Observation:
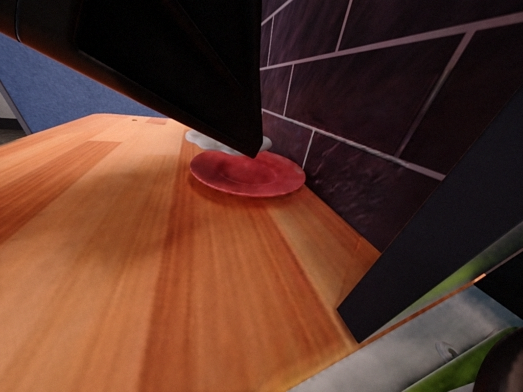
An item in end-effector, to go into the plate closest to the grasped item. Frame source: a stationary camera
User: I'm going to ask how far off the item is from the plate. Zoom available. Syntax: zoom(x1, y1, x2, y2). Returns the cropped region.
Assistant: zoom(80, 10, 350, 280)
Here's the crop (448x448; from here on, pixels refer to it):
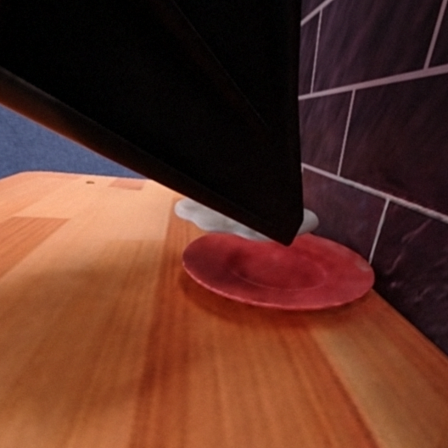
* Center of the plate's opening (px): (282, 257)
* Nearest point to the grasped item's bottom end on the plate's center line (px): (286, 220)
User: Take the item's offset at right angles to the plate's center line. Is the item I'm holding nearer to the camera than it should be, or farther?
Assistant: It's nearer than it should be.
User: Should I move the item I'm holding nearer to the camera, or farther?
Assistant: I should move it farther.
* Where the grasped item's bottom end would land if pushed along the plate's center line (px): (248, 261)
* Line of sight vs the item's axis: 74°
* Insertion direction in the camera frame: [-0.13, 0.84, 0.53]
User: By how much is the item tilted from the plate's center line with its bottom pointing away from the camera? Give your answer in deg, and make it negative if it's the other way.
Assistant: 0
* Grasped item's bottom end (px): (249, 220)
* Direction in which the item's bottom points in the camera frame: [-0.12, 0.83, 0.54]
